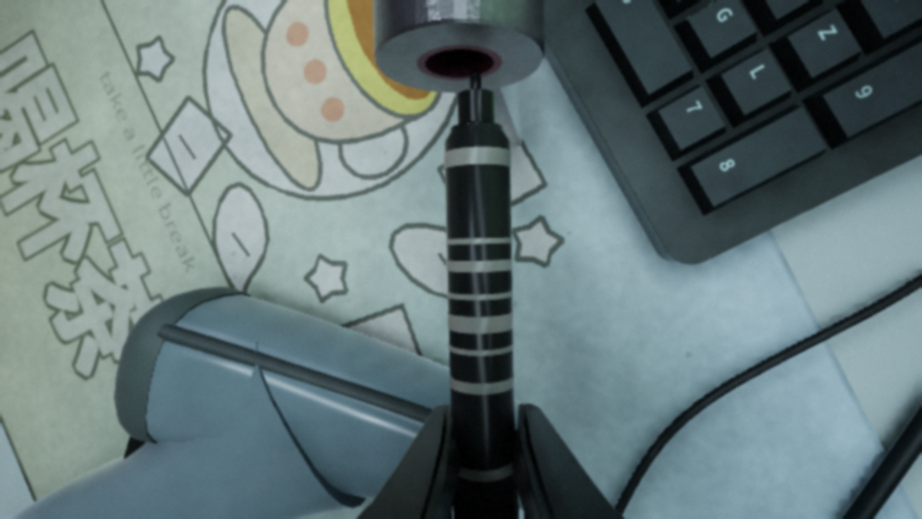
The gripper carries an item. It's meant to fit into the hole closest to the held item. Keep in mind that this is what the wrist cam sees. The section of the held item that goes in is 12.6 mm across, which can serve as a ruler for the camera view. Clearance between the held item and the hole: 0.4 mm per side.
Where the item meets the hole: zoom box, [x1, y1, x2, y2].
[300, 0, 670, 370]
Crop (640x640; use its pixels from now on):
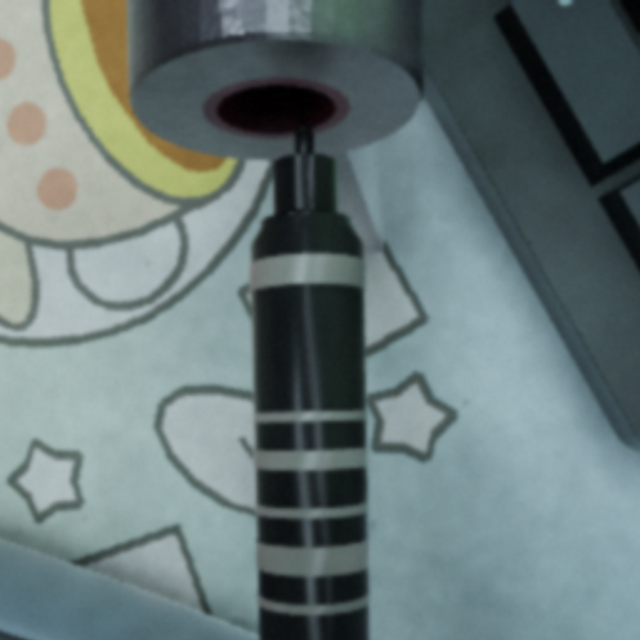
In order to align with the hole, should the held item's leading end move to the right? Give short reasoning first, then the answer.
Leading end at (303,124), hole at (276,111)
Gap along the axis ≈ 2.8 mm
Pushed straight in, it lands at (303,98)
Its miss has a component of 27.3 px to the right
Scale that way ≈ 9.06 px/mm
Offset = 27.3 / 9.06 = 3.0 mm
So: no
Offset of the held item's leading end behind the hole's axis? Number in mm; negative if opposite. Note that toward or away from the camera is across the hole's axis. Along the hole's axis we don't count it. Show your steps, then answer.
Leading end at (303,124), hole at (276,111)
Gap along the axis ≈ 2.8 mm
Pushed straight in, it lands at (303,98)
Its miss has a component of 11.5 px toward the viewer
Scale that way ≈ 3.78 px/mm
Offset = 11.5 / 3.78 = 3.0 mm
So: -3.0
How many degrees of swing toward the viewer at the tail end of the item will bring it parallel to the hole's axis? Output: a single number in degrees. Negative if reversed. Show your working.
If it were straight, the item would be seen about 69° from end-on
It's seen about 70° from end-on
Its tail end leans 70 - 69 = 1° away from the viewer, so its leading end points toward the viewer
So: 1
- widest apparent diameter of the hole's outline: 119 px
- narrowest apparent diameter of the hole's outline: 49 px
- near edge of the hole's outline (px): (274,84)
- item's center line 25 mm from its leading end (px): (308,356)
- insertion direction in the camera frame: [-0.02, -1.00, -0.02]
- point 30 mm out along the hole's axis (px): (281,378)
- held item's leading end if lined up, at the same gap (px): (276,136)
